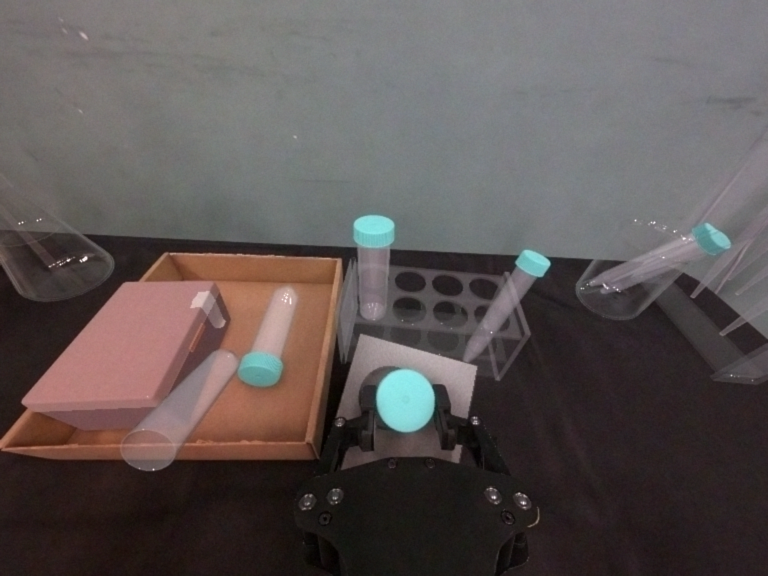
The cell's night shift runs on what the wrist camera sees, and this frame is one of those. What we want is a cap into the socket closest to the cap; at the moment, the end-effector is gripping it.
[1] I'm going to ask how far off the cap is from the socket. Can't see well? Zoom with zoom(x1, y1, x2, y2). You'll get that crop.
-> zoom(340, 310, 480, 450)
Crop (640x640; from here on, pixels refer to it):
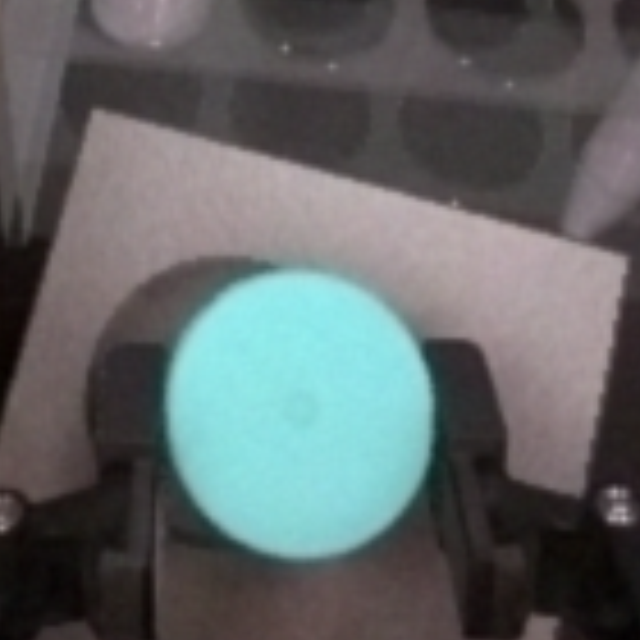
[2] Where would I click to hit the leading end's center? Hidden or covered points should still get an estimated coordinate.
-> [294, 406]
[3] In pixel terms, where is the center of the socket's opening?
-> [224, 399]
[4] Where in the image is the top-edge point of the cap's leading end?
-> [291, 270]
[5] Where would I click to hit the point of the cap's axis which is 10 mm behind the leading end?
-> [299, 409]
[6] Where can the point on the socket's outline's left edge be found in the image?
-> [84, 400]
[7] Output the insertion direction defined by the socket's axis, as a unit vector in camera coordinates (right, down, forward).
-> [-0.02, 0.21, 0.98]
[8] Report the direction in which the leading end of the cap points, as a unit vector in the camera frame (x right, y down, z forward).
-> [0.01, 0.33, 0.94]
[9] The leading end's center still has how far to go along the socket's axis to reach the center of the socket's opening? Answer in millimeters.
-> Can't tell exactly when looking along the axis: about 9 to 30 mm. A look from the side would settle it.
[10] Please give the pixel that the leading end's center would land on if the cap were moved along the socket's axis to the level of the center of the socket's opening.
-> [286, 391]
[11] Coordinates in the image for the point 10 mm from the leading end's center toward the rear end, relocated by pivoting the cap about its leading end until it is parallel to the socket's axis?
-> [301, 419]
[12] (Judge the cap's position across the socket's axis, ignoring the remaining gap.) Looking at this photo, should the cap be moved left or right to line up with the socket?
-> It should be moved left.
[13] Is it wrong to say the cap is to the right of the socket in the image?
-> No
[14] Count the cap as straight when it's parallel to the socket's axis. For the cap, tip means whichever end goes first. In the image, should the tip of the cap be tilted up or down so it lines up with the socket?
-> up
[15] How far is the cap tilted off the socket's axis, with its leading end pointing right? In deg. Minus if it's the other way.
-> +1
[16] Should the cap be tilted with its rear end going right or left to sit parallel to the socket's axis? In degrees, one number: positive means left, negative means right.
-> -1
